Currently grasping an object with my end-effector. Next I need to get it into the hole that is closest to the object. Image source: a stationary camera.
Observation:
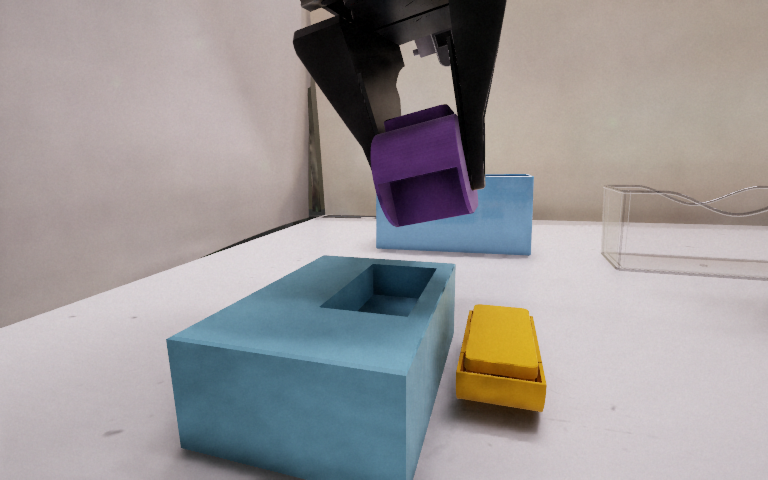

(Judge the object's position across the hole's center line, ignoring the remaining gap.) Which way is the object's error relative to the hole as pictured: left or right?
Right

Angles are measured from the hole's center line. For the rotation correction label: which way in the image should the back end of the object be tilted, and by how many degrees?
Right, 12°

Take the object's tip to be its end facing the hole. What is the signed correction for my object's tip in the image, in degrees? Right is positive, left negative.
-12°

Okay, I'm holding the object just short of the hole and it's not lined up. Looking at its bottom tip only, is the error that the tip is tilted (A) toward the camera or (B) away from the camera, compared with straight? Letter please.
A

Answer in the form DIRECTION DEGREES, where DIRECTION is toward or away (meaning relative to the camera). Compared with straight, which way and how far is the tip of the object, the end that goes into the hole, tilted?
toward 4

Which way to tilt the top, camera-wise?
Toward the camera.
